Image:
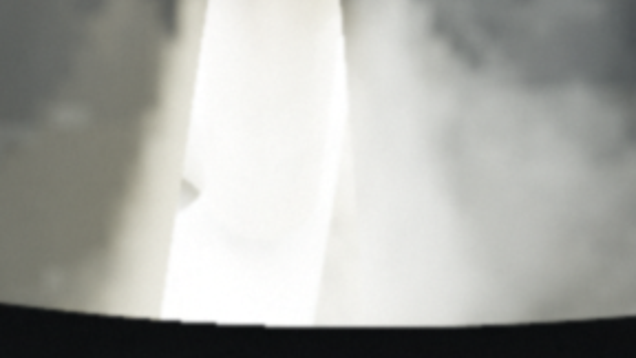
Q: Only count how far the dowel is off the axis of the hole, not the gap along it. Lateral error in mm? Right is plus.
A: 9 mm
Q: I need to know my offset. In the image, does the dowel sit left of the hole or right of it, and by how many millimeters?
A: Right of it, 9 mm
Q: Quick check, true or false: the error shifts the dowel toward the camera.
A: True
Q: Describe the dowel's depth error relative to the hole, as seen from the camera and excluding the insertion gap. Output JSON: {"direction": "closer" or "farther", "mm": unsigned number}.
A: {"direction": "closer", "mm": 4}
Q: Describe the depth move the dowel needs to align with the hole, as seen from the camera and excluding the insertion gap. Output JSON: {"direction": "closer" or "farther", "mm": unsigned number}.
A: {"direction": "farther", "mm": 4}
